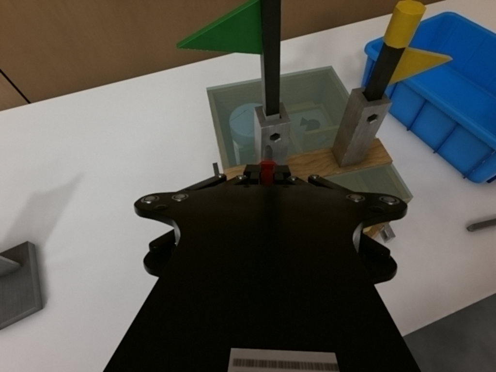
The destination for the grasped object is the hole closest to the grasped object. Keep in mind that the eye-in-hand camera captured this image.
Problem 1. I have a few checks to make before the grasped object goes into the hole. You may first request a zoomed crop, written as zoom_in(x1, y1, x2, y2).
zoom_in(220, 120, 320, 220)
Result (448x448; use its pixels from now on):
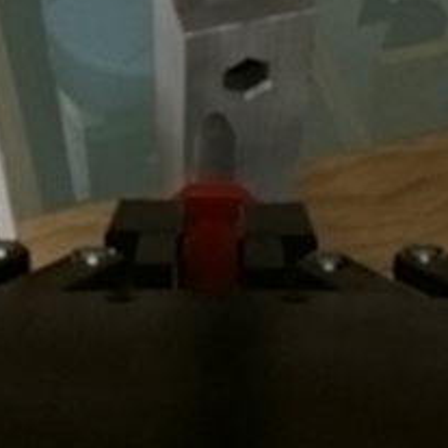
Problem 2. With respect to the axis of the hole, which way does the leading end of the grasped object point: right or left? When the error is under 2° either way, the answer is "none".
Right
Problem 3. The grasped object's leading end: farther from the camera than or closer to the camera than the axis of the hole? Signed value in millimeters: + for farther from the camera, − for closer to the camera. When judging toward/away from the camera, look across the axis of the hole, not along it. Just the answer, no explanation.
2
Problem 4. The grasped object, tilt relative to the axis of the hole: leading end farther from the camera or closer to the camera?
Farther
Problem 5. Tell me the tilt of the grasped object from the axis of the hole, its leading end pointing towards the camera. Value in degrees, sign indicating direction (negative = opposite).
-21
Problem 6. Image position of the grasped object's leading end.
(216, 120)
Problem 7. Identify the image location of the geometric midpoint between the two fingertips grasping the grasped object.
(212, 248)
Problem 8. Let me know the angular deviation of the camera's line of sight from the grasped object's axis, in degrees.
33°
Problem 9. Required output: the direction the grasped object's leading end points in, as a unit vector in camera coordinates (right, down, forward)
[0.07, -0.65, 0.75]
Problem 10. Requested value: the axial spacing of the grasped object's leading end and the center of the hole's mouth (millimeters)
4 mm
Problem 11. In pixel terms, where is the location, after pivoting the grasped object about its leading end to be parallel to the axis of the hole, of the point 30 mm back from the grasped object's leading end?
(271, 282)
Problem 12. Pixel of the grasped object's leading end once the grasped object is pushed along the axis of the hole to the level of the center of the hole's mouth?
(209, 101)
